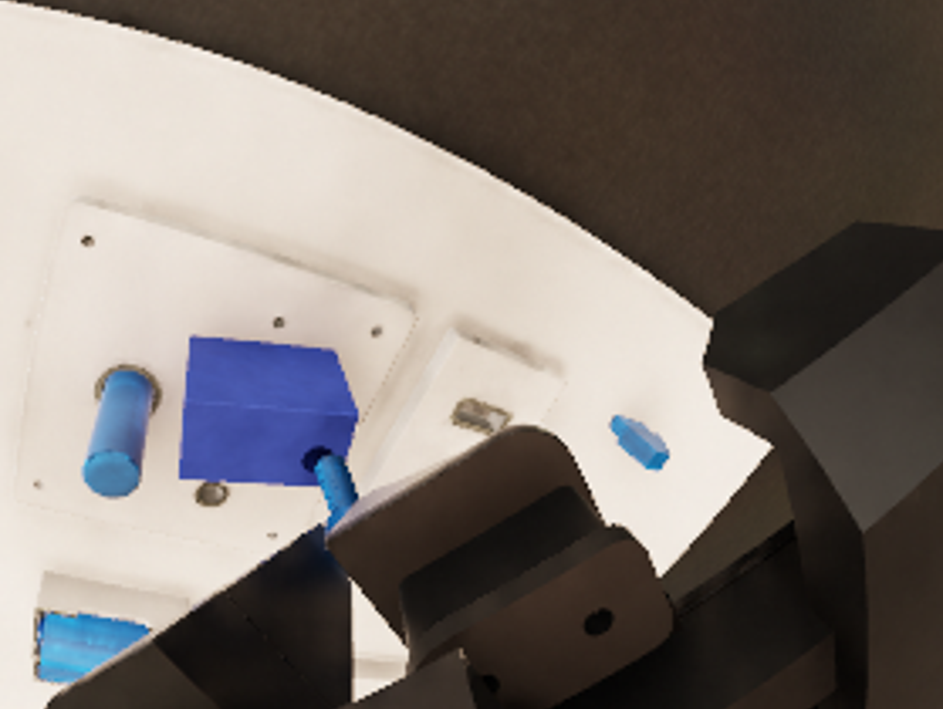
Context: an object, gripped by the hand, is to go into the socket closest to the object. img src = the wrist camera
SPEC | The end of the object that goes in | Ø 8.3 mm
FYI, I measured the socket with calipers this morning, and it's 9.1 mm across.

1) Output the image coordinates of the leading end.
(330, 465)
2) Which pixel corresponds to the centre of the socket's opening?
(318, 460)
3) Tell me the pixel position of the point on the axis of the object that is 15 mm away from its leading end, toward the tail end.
(344, 507)
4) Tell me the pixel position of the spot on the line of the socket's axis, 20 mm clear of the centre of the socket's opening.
(330, 510)
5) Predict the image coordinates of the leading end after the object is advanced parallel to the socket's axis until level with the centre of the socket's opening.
(326, 451)
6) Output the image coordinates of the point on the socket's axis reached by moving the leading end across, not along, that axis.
(321, 474)
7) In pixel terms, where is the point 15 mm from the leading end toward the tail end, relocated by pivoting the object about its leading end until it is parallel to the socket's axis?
(340, 504)
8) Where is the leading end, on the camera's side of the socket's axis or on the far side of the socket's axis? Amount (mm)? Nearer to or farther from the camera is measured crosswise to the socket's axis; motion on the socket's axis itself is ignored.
camera's side, 2.2 mm
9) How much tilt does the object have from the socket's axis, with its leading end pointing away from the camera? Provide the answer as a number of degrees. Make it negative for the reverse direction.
-6
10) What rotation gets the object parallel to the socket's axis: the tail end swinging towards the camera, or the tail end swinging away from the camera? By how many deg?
towards, 6°
